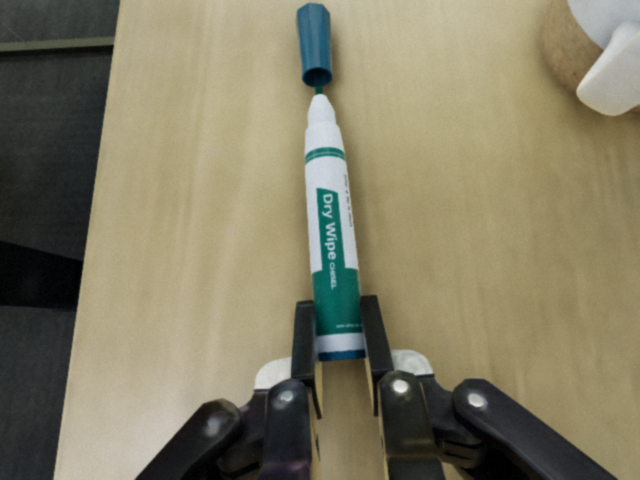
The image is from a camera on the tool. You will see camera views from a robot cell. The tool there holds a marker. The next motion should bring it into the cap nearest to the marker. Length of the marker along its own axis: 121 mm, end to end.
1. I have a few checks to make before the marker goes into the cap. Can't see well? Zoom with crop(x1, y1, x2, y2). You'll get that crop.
crop(280, 30, 380, 130)
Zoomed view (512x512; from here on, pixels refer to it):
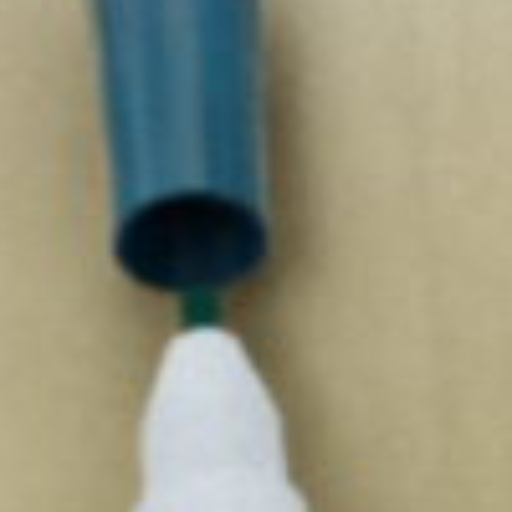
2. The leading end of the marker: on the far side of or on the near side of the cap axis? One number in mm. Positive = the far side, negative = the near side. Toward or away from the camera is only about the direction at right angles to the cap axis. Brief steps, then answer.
Leading end at (198, 287), cap at (190, 244)
Gap along the axis ≈ 6.2 mm
Pushed straight in, it lands at (193, 228)
Its miss has a component of 15.4 px to the near side
Scale that way ≈ 7.25 px/mm
Offset = 15.4 / 7.25 = 2.1 mm
So: -2.1
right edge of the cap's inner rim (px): (261, 237)
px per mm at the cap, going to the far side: 7.2
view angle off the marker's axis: 51 degrees
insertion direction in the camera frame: [-0.07, -0.97, 0.24]
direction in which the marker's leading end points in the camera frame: [-0.07, -0.95, 0.30]
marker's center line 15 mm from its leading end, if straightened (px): (209, 435)
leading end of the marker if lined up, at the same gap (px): (195, 302)
